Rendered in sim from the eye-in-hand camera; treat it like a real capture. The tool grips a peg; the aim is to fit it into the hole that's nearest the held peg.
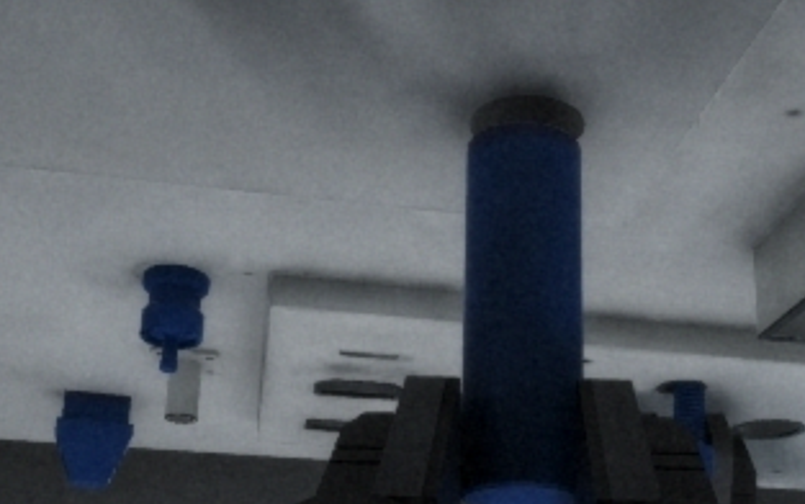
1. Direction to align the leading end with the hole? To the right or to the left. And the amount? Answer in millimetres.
0 mm
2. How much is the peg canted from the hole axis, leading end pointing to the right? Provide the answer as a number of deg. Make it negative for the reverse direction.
0
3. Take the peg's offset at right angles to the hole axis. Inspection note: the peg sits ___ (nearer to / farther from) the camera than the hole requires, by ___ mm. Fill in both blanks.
Nearer to, 6 mm
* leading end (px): x=523, y=148
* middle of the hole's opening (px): x=527, y=126
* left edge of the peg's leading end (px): x=466, y=148
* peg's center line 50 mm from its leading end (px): x=519, y=498
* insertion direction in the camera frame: [0.01, -0.95, 0.30]
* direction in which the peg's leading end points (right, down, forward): [0.02, -0.95, 0.30]
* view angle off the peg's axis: 61°
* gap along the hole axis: 7 mm
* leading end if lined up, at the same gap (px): x=527, y=168
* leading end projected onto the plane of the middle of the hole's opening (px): x=524, y=105
